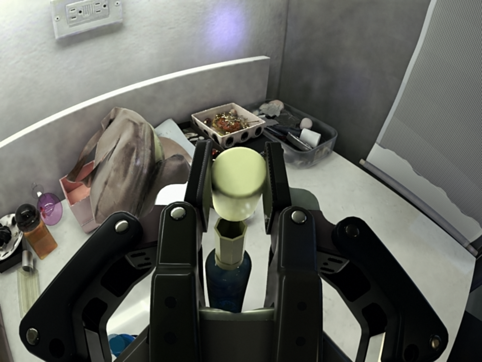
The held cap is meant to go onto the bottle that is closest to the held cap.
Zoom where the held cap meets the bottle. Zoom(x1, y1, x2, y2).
zoom(170, 130, 310, 270)
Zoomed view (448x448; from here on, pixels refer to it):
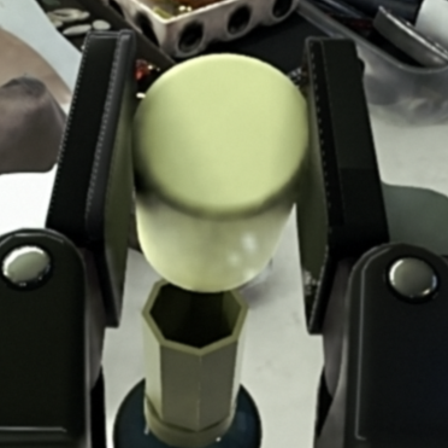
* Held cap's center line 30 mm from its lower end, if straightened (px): (217, 86)
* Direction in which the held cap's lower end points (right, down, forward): [-0.05, 0.42, 0.90]
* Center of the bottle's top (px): (195, 310)
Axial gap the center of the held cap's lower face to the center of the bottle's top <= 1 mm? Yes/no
No
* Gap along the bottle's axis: 22.3 mm
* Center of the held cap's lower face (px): (209, 225)
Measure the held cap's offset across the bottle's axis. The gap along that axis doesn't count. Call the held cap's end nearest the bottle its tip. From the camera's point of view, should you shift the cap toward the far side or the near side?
The near side
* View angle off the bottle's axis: 36°
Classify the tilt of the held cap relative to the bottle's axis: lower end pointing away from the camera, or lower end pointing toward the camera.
Away
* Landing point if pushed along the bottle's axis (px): (206, 302)
